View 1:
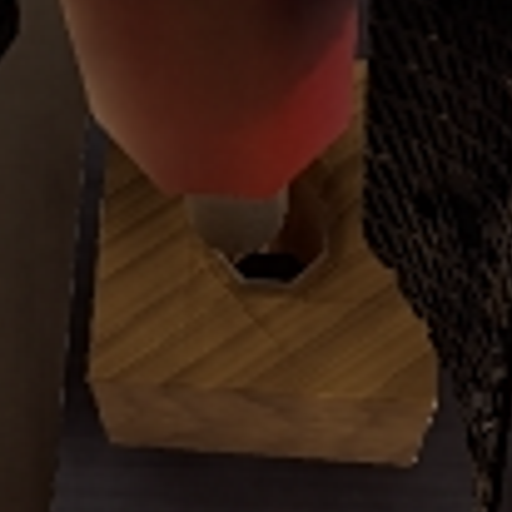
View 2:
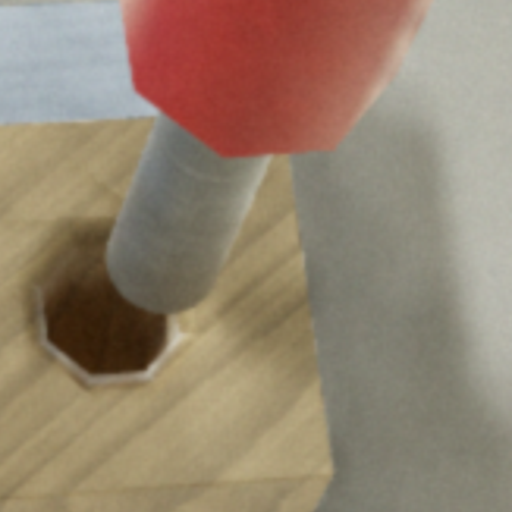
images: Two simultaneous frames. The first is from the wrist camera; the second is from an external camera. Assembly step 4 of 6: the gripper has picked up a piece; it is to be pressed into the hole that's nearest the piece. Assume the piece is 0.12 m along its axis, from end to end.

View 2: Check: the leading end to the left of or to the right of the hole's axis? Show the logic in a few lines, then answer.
Leading end at [161, 263], hole at [113, 301]
Gap along the axis ≈ 5.7 mm
Pushed straight in, it lands at [150, 291]
Its miss has a component of 30.9 px right
Scale that way ≈ 13.35 px/mm
Offset = 30.9 / 13.35 = 2.3 mm
So: Right
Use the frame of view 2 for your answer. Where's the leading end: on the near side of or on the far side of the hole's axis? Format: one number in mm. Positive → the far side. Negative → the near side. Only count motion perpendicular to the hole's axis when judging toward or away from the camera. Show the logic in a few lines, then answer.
View 2: leading end at [161, 263], hole at [113, 301]
View 1: leading end at [236, 207], hole at [270, 218]
Let g be the gap along the axis, d the offset away from view 2's camera, and s the offset to the right in view 2
s ≈ 2.3 mm
In view 2 it looks 3.9 mm out along the axis: 0.38 g + 0.92 d - 0.01 s = 3.9
In view 1 it looks 0.8 mm out along the axis: 0.24 g - 0.85 d + 0.46 s = 0.8
Solving: g = 5.7 mm, d = 1.9 mm
So: 1.9
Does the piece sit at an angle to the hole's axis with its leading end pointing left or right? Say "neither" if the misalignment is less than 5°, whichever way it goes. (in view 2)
neither
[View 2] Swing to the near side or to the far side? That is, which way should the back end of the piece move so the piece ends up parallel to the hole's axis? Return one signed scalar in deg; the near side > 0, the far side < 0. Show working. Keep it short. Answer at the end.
Leading end at [161, 263]
30 mm back along its center line: [230, 98]
If it were straight, that would be at [224, 103]
The difference has a component of 7.2 px to the far side
At about 13.18 px/mm, that's 7.2 / 13.18 = 0.5 mm
Its back end leans asin(0.5 / 30) = 1° that way, so its leading end points to the near side
So: 1
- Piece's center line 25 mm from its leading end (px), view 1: [229, 130]
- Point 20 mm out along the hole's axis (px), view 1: [272, 157]
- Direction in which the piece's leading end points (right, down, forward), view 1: [0.05, 0.42, 0.91]
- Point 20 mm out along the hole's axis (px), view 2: [151, 201]
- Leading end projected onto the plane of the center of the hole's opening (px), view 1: [237, 223]
